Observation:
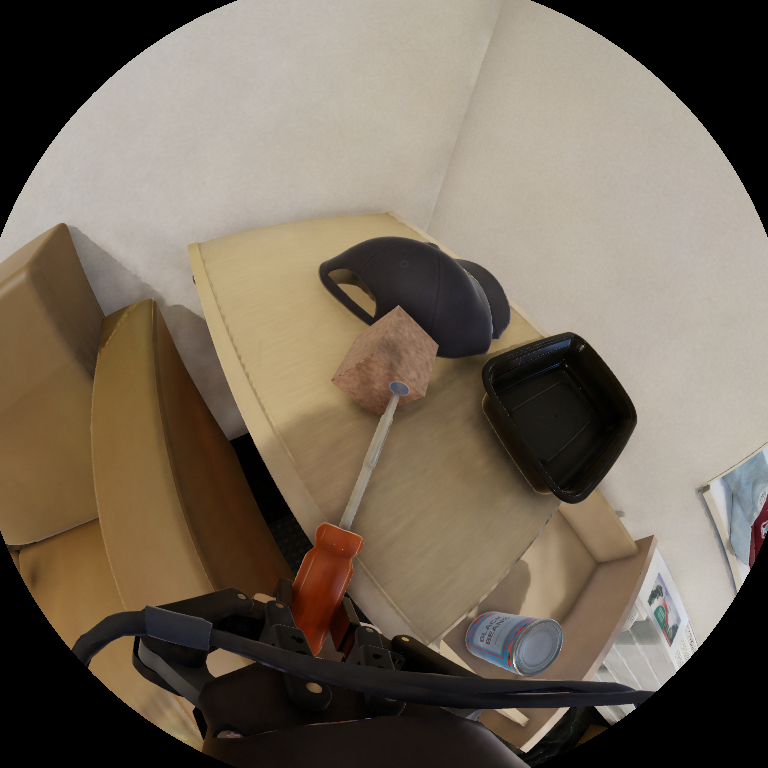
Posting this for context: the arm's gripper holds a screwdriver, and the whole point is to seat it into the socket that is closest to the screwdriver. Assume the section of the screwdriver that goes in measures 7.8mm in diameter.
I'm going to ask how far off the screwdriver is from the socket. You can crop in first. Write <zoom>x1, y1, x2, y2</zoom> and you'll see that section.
<zoom>340, 340, 440, 440</zoom>
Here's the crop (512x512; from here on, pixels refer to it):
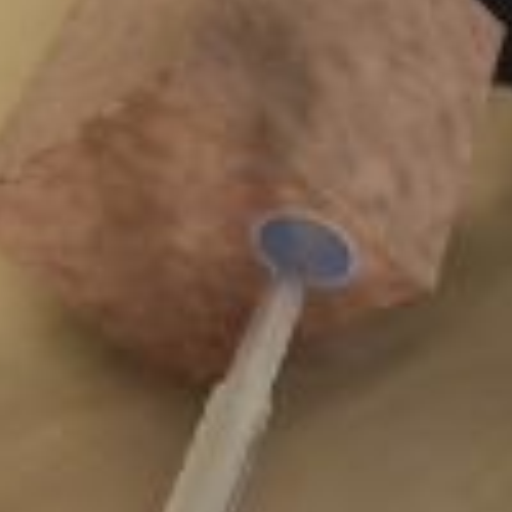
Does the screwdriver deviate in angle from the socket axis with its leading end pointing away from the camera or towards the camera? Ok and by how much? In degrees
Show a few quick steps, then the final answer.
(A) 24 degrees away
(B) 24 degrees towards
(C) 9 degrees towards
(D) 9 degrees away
Leading end at (296, 259)
30 mm back along its center line: (222, 452)
If it were straight, that would be at (229, 438)
The difference has a component of 18.1 px away from the camera
At about 3.89 px/mm, that's 18.1 / 3.89 = 4.7 mm
Its tail end leans asin(4.7 / 30) = 9° that way, so its leading end points towards the camera
Final answer: C
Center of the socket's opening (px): (303, 249)
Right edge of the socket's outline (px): (350, 266)
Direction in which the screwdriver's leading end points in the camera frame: [0.34, -0.81, 0.48]
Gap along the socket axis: 0.7 mm
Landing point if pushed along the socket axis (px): (297, 255)
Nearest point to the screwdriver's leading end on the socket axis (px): (302, 253)
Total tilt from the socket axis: 9 degrees
